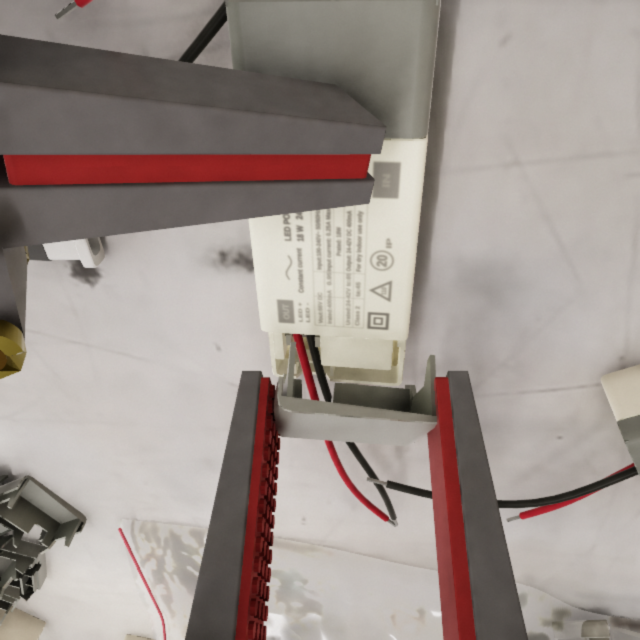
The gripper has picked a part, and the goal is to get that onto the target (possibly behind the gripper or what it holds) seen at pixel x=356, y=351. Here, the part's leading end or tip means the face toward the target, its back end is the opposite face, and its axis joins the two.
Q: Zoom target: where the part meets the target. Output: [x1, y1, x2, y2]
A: [220, 260, 480, 520]
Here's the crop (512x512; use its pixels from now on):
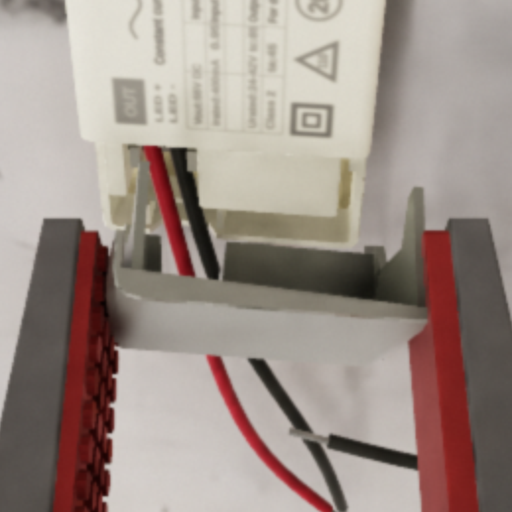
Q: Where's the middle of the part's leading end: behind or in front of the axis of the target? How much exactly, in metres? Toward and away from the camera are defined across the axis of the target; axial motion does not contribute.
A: in front, 0.003 m
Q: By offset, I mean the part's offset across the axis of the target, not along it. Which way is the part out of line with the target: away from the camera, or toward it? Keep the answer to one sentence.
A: It is out of line toward the camera.
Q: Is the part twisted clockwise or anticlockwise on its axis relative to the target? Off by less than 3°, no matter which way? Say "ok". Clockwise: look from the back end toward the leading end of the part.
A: clockwise
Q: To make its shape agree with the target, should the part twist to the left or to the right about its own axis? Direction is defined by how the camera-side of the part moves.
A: left
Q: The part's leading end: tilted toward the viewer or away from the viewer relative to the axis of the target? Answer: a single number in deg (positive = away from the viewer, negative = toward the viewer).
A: -27
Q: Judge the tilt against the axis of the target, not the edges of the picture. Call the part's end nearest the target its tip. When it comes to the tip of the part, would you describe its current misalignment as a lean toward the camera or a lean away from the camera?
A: Toward
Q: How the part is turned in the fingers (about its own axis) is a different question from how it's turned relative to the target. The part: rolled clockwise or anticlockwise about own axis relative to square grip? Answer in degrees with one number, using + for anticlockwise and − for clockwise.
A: -12
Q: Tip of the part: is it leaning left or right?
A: Left.
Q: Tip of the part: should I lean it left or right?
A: Right.
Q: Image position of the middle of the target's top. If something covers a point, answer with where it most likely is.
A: [267, 180]
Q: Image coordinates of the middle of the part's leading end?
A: [265, 205]
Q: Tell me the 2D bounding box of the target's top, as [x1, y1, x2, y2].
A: [195, 140, 343, 219]
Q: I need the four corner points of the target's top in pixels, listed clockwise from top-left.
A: [195, 140], [343, 149], [337, 219], [197, 209]
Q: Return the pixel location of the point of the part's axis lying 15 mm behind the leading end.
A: [264, 316]
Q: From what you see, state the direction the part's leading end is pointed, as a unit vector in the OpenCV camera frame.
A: [0.04, -0.90, 0.43]
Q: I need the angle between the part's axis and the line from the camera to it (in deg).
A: 69°
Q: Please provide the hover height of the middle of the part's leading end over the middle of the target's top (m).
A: 0.009 m
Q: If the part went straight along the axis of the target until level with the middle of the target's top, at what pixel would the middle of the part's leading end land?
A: [270, 162]
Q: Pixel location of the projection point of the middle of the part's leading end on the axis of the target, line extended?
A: [262, 223]
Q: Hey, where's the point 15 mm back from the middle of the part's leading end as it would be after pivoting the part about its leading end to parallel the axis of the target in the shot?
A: [255, 288]
